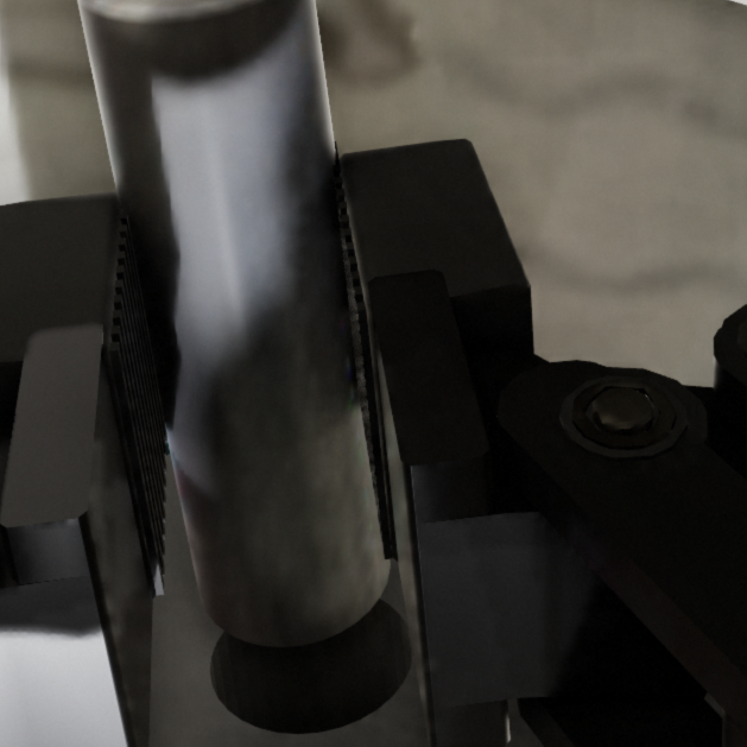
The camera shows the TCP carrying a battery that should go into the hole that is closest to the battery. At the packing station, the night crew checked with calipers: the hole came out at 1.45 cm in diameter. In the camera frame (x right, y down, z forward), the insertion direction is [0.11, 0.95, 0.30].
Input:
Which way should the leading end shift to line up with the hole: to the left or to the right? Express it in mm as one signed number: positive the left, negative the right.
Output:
-0.4
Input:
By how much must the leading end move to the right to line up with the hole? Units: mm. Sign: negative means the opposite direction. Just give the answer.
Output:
0.4
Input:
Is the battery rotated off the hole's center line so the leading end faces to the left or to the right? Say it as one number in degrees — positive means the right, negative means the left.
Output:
1.2
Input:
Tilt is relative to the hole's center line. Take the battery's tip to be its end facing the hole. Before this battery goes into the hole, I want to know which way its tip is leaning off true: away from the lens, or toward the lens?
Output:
Away from the lens
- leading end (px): x=294, y=574
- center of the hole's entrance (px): x=311, y=655
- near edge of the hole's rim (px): x=322, y=732
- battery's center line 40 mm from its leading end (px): x=208, y=66
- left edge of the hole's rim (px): x=209, y=672
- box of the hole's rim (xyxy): [210, 585, 413, 734]
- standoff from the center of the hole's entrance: 6.9 mm
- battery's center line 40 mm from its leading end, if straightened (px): x=218, y=35
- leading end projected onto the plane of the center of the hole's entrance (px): x=306, y=655
